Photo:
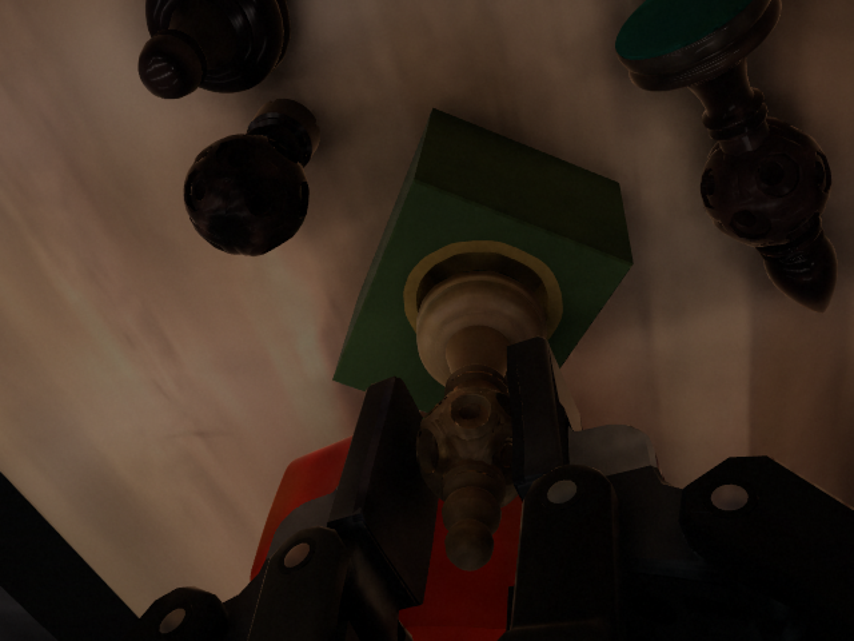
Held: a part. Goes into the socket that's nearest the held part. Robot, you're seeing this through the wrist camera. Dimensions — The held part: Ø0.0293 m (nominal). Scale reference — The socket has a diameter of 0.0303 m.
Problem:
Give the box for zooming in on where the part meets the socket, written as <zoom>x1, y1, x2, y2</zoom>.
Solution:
<zoom>290, 111, 820, 641</zoom>
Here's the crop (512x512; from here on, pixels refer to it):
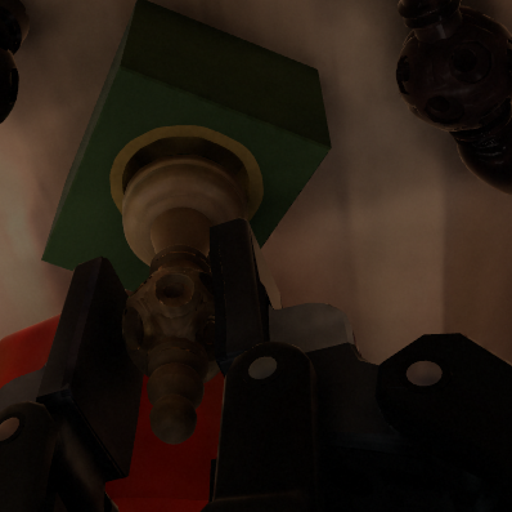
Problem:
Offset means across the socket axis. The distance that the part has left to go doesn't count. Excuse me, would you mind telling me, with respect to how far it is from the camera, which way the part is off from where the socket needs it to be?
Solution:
Too far from the camera
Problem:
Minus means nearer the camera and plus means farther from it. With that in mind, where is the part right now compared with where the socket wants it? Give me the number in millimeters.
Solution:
+2.9 mm
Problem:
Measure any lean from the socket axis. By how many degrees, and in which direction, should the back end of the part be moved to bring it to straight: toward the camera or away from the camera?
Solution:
10°, away from the camera
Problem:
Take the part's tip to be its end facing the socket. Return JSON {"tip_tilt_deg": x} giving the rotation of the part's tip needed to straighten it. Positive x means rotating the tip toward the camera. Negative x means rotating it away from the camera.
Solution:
{"tip_tilt_deg": 10}
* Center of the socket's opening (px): [185, 188]
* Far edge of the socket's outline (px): [181, 236]
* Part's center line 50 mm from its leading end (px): [174, 350]
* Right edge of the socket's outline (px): [250, 194]
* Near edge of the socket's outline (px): [190, 135]
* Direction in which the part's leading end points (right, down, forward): [0.10, -0.49, 0.86]
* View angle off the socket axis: 39 degrees
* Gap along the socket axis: 3.4 mm
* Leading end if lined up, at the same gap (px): [184, 197]
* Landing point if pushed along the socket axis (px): [185, 198]
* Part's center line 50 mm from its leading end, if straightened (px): [168, 384]
